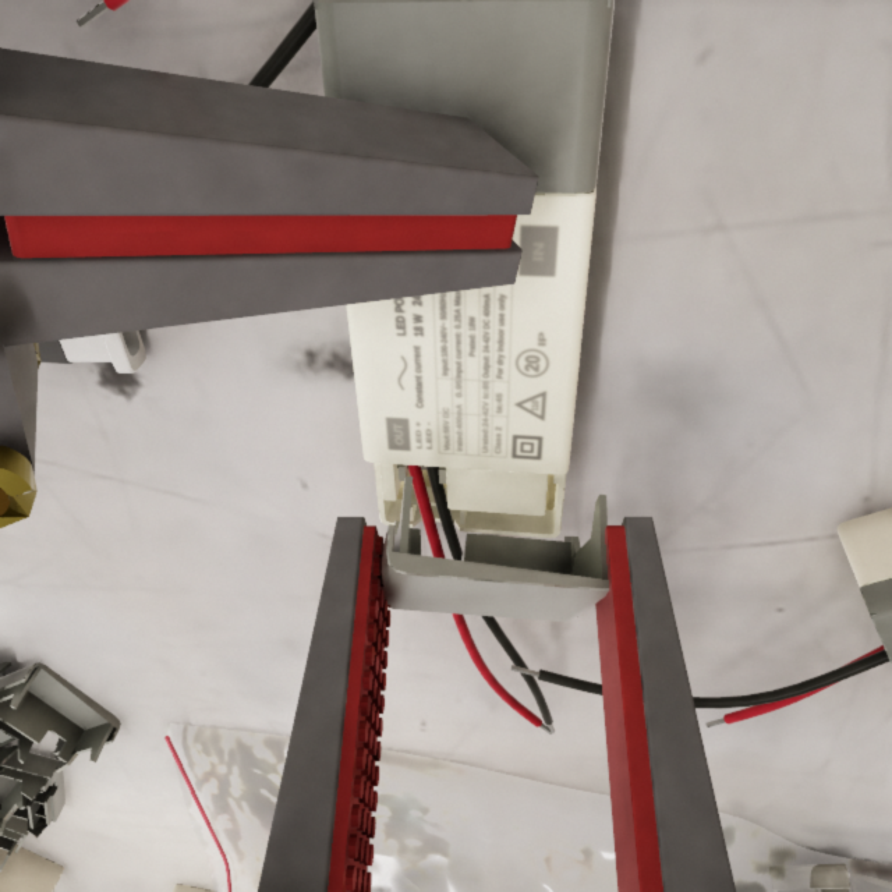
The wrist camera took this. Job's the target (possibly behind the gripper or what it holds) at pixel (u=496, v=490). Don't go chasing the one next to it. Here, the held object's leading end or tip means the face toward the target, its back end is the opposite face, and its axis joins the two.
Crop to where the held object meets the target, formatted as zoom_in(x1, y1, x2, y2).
zoom_in(390, 390, 700, 700)
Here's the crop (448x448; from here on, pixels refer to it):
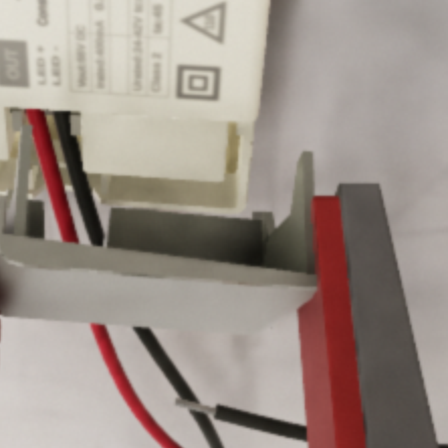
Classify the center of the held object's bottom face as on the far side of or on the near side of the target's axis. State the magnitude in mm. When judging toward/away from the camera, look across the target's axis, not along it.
3.4 mm to the near side
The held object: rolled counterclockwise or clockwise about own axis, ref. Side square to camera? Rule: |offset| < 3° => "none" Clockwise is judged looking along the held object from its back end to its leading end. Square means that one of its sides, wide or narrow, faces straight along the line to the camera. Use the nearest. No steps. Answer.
Clockwise
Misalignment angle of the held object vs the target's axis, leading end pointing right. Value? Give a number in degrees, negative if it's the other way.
-6
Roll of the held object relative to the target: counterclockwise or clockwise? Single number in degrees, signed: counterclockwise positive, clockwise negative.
-12
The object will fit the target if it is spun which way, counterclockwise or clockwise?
counterclockwise
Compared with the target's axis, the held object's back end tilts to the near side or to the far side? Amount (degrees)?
27° to the far side
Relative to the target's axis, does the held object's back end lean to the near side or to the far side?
Far side
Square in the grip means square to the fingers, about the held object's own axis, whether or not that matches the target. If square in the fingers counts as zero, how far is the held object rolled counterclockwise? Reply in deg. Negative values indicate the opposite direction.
-12
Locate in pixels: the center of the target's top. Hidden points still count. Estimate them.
(153, 144)
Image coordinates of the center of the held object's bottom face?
(151, 169)
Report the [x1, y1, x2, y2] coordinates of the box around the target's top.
[79, 103, 230, 184]
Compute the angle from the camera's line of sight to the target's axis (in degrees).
41
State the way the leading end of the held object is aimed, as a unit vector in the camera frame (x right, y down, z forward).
[0.04, -0.90, 0.43]
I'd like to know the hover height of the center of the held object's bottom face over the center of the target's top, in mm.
8.8
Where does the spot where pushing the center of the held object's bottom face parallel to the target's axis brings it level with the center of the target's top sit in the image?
(156, 126)
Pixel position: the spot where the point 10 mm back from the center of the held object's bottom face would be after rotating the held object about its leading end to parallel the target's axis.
(144, 224)
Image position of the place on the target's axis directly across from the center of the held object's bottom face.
(148, 188)
